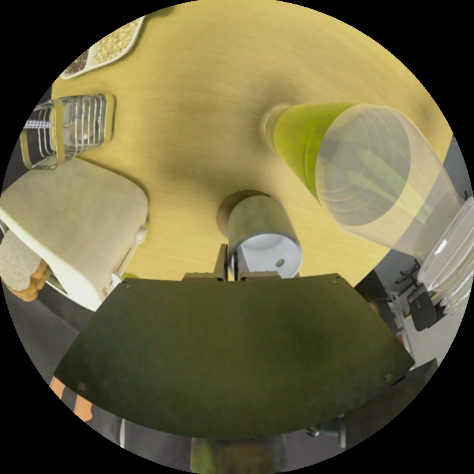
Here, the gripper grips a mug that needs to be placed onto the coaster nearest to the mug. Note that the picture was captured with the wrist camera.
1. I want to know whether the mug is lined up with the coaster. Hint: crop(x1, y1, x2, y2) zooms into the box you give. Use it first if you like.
crop(160, 110, 340, 290)
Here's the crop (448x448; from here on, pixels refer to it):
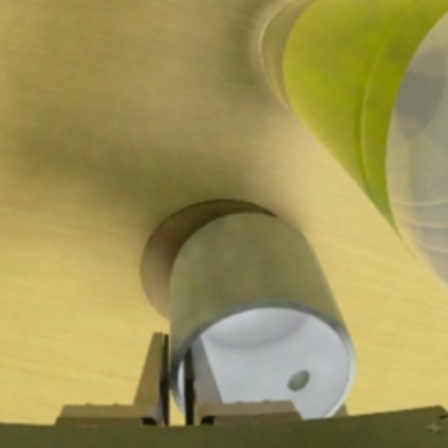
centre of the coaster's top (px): (222,276)
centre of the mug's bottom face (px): (246,284)
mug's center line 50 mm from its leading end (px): (255,331)
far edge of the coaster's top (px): (231,335)
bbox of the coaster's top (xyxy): [140, 201, 303, 335]
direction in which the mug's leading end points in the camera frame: [0.03, -0.52, 0.85]
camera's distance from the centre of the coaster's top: 25.2 cm
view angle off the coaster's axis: 36 degrees
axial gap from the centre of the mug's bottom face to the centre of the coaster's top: 12 mm
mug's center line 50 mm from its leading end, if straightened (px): (256,344)
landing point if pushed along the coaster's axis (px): (244,272)

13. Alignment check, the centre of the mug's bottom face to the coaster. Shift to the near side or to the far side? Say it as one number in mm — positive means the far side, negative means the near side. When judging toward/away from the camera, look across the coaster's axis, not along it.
0

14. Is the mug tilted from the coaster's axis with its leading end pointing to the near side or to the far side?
far side
